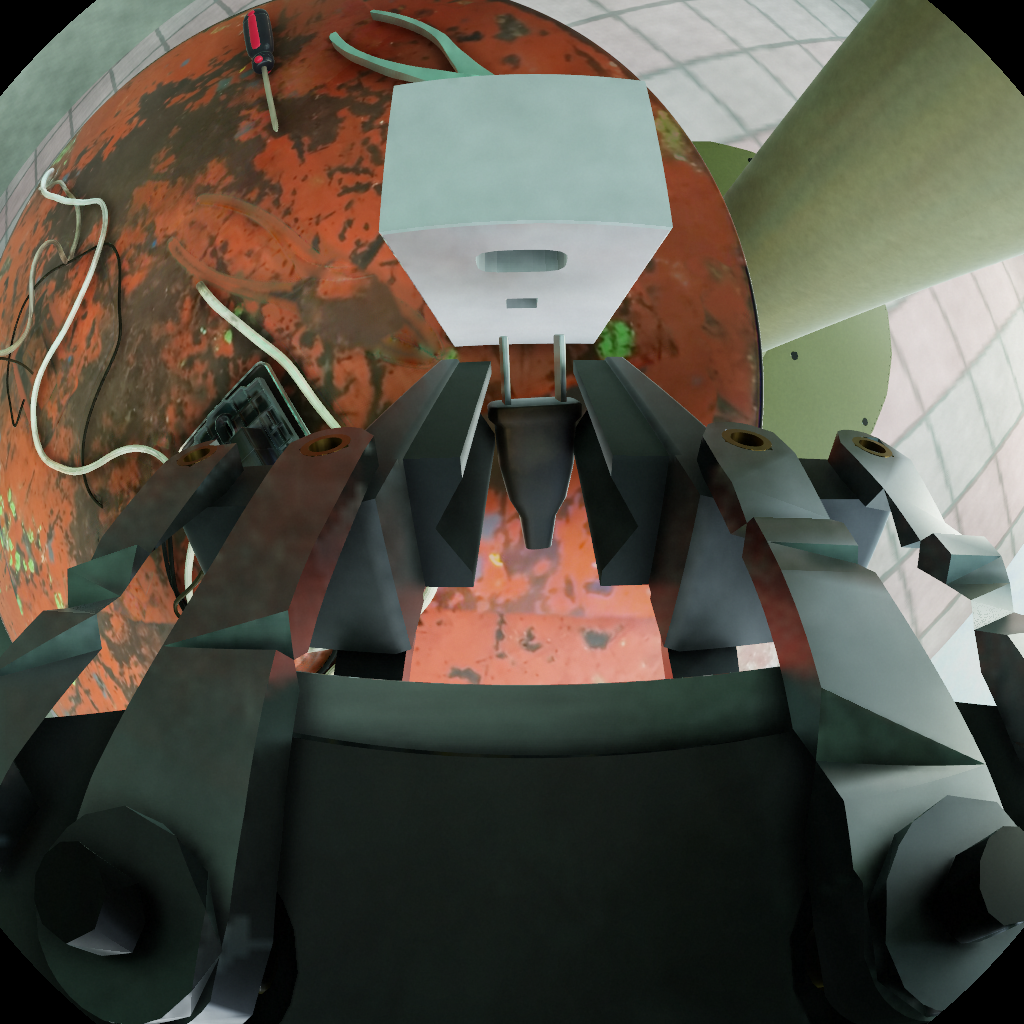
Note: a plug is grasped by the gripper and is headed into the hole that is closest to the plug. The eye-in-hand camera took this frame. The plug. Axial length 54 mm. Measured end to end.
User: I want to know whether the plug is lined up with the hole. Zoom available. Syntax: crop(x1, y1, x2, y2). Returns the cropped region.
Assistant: crop(350, 110, 900, 660)
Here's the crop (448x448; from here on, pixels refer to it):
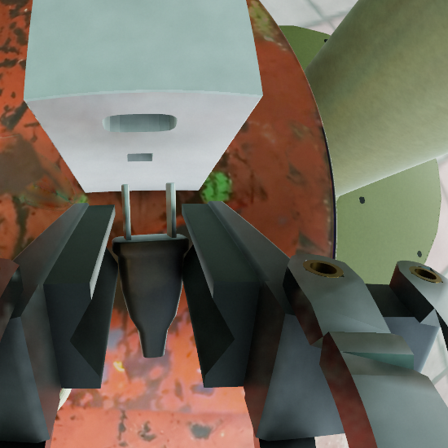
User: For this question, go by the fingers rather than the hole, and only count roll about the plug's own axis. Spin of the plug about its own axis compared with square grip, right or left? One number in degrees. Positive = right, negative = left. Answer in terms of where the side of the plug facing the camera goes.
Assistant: 10.3
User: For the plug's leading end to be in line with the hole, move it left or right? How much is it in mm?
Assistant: 1.8 mm left
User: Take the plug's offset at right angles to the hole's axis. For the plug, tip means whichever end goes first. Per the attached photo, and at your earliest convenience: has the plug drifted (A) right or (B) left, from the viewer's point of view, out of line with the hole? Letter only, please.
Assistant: A
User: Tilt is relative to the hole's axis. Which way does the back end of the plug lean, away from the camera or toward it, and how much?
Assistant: Away from the camera, 15.0 degrees.
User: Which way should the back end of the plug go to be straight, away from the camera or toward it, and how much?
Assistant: Toward the camera, 15.0 degrees.
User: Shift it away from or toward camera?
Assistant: Away
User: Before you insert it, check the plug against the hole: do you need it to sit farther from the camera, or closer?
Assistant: Farther
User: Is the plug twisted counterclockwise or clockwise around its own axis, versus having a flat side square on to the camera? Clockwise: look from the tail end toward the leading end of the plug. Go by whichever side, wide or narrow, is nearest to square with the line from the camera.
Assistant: Clockwise
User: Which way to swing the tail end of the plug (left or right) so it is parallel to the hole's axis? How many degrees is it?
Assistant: 0.5° left
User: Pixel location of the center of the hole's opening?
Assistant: (139, 123)
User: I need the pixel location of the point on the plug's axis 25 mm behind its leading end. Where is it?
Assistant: (150, 267)
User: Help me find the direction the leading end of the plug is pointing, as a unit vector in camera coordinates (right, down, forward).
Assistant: [-0.04, -0.92, -0.38]
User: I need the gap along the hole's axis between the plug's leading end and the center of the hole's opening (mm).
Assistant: 21.0
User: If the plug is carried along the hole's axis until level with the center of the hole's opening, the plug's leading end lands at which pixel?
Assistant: (145, 117)
